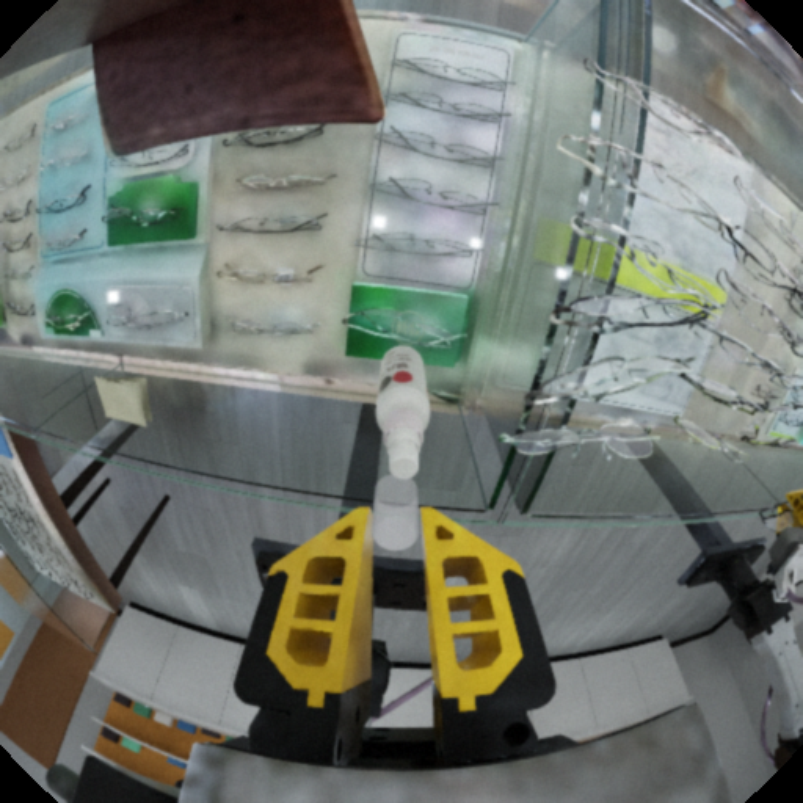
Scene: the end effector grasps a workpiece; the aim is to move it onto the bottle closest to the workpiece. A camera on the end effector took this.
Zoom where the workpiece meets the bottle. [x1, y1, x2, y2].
[340, 430, 500, 590]
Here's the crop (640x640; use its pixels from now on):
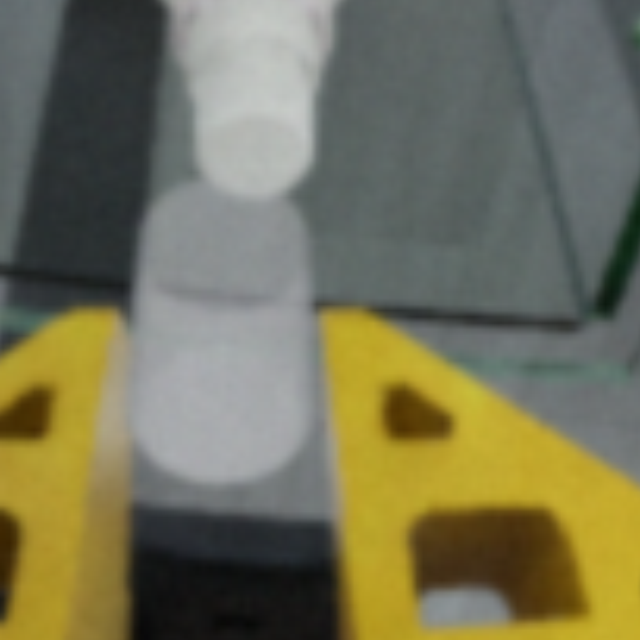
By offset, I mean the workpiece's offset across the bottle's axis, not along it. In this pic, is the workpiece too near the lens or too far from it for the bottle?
Too near
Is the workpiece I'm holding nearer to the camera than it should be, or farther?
It's nearer than it should be.
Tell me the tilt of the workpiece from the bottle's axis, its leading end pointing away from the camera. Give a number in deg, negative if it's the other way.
+6
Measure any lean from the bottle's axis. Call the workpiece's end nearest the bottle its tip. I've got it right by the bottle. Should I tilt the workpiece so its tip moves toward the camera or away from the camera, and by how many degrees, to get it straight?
Tip toward the camera, 6°
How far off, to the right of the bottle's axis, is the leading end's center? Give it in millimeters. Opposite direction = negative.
-3
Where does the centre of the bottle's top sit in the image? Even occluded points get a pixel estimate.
[253, 157]
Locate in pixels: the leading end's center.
[224, 246]
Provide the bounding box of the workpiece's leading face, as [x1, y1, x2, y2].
[139, 176, 309, 312]
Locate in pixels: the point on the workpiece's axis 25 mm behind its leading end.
[219, 425]
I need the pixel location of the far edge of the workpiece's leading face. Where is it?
[223, 312]
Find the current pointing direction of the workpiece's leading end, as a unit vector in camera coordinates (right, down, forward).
[0.01, -0.38, 0.92]
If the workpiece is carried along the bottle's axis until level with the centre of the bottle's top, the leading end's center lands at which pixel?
[227, 144]
